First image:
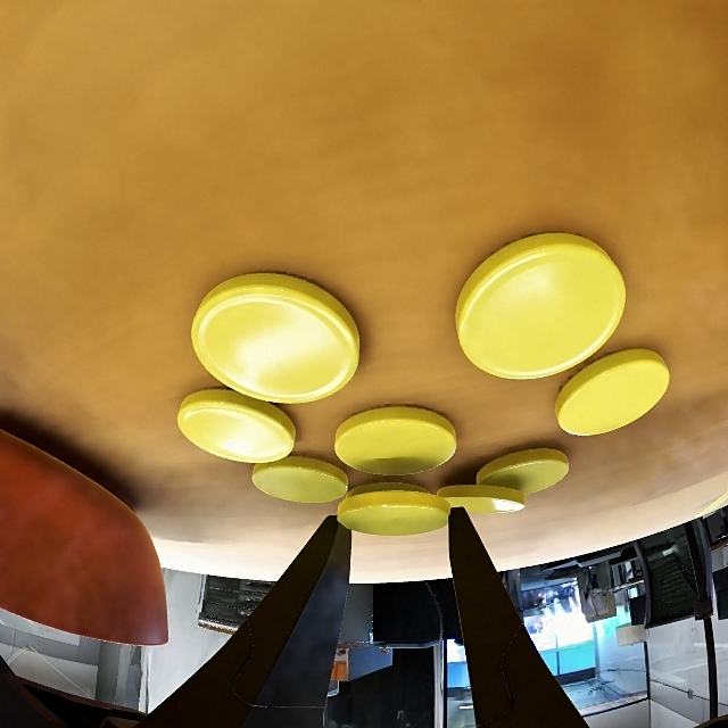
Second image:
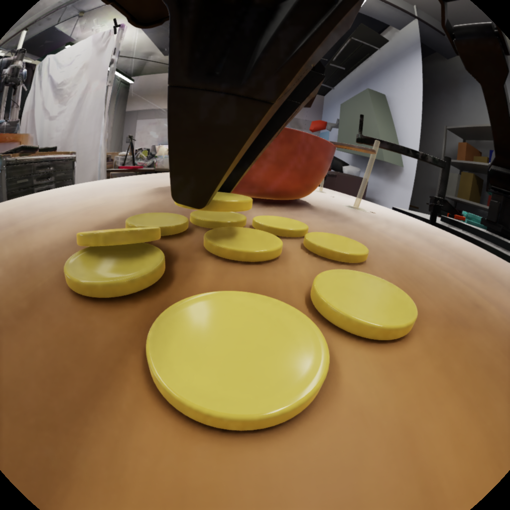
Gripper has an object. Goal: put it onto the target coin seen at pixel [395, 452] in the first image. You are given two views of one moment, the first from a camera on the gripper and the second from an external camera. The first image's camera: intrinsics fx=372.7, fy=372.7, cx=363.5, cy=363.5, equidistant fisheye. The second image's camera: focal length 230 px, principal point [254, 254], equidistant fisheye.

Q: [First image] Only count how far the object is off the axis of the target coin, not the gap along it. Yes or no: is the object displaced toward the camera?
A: No

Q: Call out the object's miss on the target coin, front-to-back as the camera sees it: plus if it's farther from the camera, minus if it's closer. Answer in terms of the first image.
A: +13.1 mm

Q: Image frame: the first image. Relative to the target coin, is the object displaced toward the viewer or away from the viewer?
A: Away from the viewer
